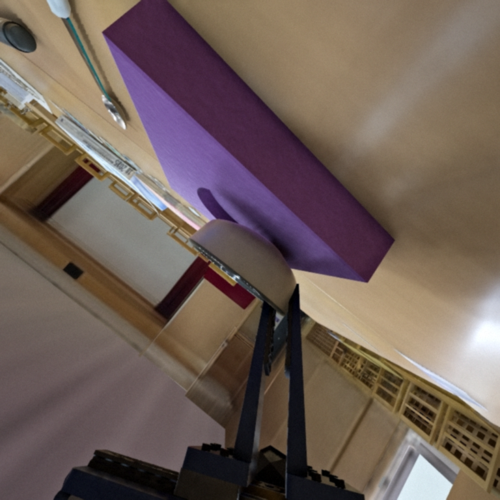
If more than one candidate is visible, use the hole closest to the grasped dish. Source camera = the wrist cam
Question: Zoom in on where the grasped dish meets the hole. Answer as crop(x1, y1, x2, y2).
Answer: crop(190, 110, 440, 360)
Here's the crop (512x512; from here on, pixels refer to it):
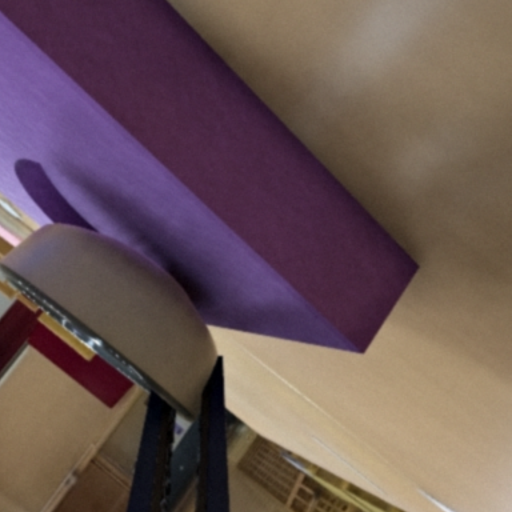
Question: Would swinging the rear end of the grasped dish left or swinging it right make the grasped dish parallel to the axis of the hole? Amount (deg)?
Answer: 0°
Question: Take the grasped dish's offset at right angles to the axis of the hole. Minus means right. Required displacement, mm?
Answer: 24 mm
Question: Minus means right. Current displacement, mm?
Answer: -24 mm
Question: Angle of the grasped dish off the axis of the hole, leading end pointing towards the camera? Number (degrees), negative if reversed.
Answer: -1
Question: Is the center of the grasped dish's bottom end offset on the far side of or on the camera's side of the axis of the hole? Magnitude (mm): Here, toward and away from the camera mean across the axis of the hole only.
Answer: Unclear from this view: probably between 16 mm to the camera's side and 5 mm to the camera's side. A closer look or another angle would help.
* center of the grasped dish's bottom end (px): (144, 274)
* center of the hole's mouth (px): (95, 236)
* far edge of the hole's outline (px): (89, 254)
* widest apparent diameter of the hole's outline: 211 px
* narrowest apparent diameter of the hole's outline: 48 px
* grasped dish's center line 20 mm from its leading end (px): (112, 314)
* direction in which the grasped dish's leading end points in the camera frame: [0.61, -0.77, 0.19]
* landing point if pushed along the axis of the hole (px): (146, 271)
